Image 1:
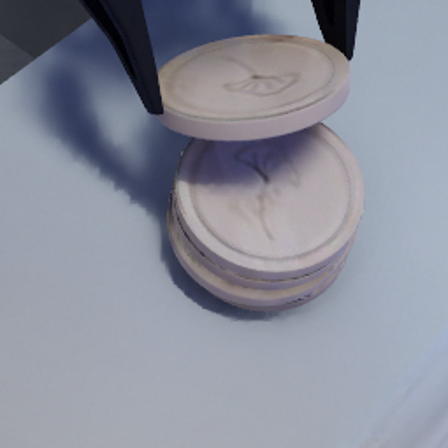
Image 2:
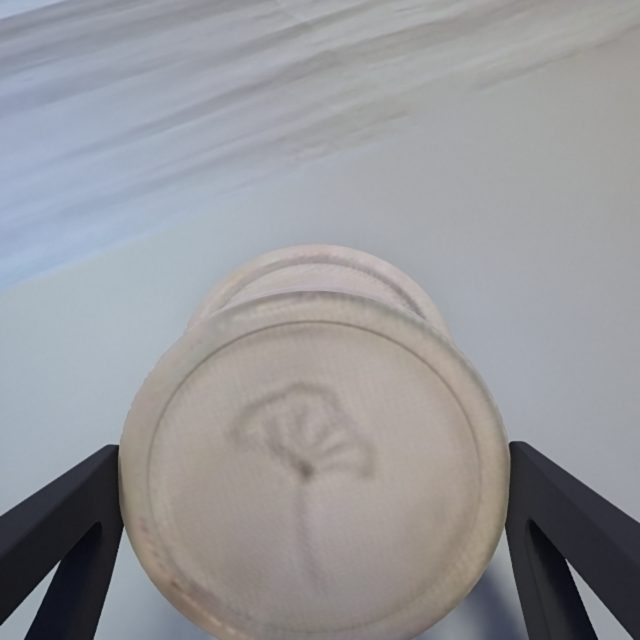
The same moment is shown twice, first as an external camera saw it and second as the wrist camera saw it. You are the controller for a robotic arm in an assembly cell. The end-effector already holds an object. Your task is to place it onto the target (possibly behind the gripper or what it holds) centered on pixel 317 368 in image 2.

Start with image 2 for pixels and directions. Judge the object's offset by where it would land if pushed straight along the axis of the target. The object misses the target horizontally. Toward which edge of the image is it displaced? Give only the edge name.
left
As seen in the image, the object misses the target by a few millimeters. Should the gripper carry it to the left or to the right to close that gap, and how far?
To the right, 0.9 mm
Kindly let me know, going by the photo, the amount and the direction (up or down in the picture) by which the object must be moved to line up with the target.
Up, 29.4 mm
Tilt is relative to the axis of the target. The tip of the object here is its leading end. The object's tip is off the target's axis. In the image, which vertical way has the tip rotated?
Up
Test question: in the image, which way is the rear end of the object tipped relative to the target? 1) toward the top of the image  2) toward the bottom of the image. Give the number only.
2
